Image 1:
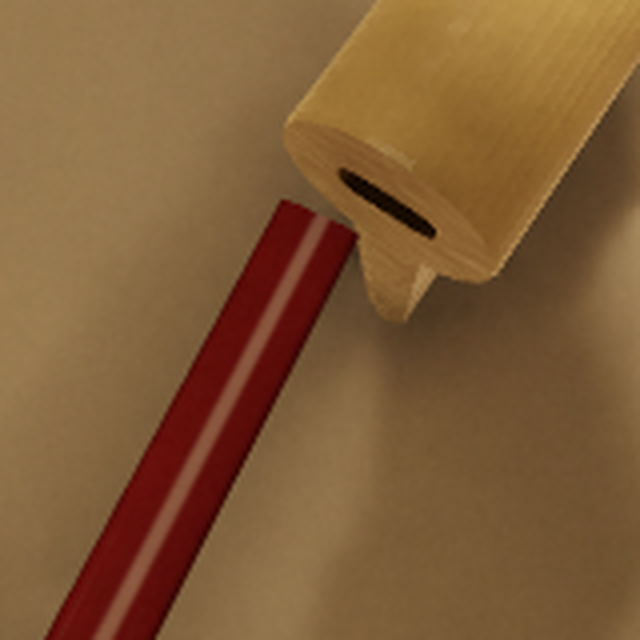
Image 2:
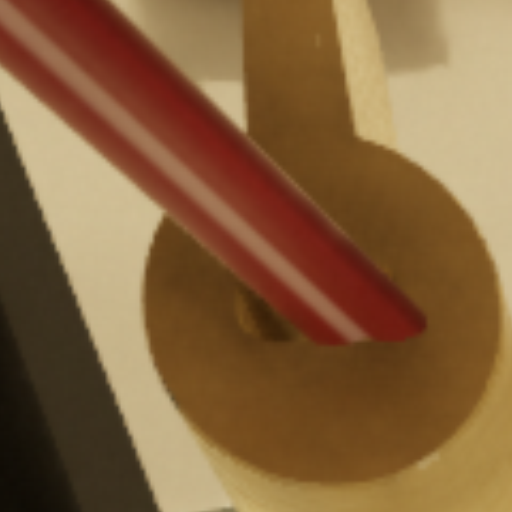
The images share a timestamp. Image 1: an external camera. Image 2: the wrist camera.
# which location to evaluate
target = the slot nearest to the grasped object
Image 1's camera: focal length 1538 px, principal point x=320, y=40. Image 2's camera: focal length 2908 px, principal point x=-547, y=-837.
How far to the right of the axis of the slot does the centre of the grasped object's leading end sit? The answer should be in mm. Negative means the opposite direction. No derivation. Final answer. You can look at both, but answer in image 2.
+1.7
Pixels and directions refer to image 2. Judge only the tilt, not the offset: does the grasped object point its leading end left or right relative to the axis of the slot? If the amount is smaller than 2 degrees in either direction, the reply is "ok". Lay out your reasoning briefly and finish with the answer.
Leading end at x=365, y=324
30 mm back along its center line: x=165, y=137
If it were straight, that would be at x=270, y=97
The difference has a component of 112.6 px left
At about 23.55 px/mm, that's 112.6 / 23.55 = 4.8 mm
Its tail end leans asin(4.8 / 30) = 9° that way, so its leading end points right
Answer: Right
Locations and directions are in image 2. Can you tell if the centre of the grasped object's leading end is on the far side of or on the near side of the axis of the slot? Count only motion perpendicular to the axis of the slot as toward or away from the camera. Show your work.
Image 2: leading end at x=365, y=324, slot at x=317, y=301
Image 1: leading end at x=319, y=218, slot at x=386, y=203
Let g be the gap along the axis, d the offset away from image 2's camera, and s the offset to the right in image 2
s ≈ 1.7 mm
In image 2 it looks -1.8 mm out along the axis: 0.32 g + 0.95 d - 0.02 s = -1.8
In image 1 it looks 3.5 mm out along the axis: 0.96 g + 0.26 d + 0.14 s = 3.5
Solving: g = 4.3 mm, d = -3.3 mm
Answer: Near side
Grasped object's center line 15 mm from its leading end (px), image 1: x=217, y=414
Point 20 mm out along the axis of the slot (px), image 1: x=218, y=439
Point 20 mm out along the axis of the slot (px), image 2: x=255, y=161
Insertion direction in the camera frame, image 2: [0.36, 0.61, 0.71]
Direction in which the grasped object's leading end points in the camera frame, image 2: [0.50, 0.54, 0.68]
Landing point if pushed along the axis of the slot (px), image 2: x=376, y=352
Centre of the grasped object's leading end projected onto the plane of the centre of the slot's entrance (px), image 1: x=355, y=169
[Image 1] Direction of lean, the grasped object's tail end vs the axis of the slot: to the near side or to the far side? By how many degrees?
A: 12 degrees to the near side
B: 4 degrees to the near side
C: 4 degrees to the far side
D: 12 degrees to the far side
B
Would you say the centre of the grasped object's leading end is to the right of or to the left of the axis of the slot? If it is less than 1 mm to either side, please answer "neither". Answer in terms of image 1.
Left
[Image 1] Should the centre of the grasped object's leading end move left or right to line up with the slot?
Right
